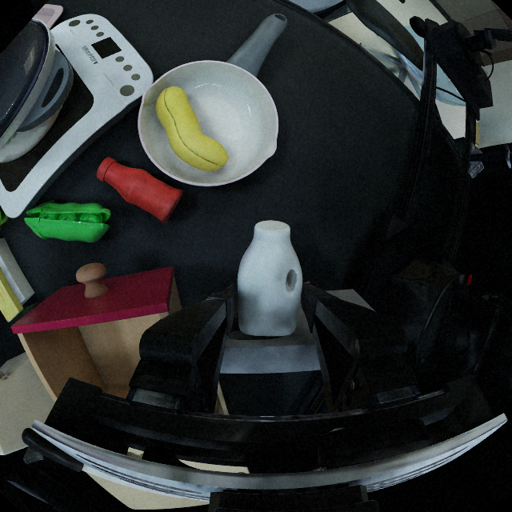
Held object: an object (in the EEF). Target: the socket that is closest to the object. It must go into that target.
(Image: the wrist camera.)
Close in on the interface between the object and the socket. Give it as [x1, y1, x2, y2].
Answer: [200, 190, 370, 360]
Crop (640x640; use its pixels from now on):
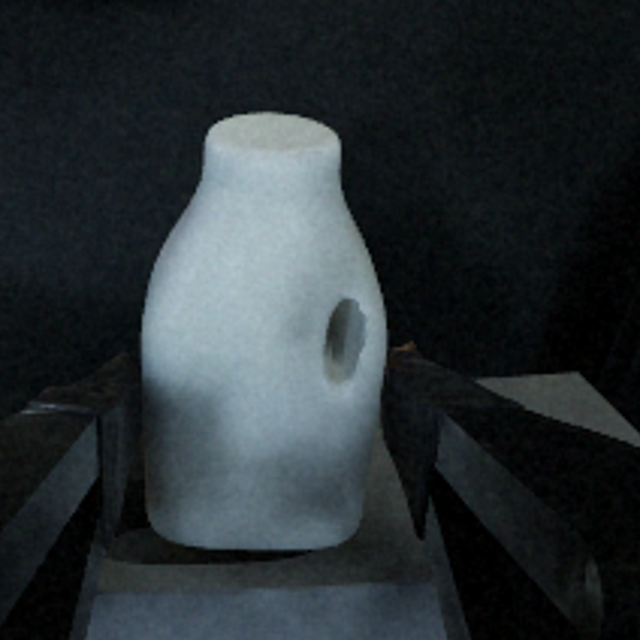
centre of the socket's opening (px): (207, 516)
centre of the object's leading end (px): (253, 496)
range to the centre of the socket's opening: 17.5 cm
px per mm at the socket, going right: 5.3
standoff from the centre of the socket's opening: 0.005 m
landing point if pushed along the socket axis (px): (254, 518)

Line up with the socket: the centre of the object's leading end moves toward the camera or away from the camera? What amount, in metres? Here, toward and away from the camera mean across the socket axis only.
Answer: away, 0.001 m

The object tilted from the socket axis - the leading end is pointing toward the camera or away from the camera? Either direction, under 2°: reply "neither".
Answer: away

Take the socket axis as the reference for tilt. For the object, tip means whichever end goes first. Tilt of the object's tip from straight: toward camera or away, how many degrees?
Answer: Away, 15°

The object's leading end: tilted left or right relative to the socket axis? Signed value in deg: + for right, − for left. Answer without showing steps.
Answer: -3

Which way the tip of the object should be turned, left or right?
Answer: It should be turned to the right.
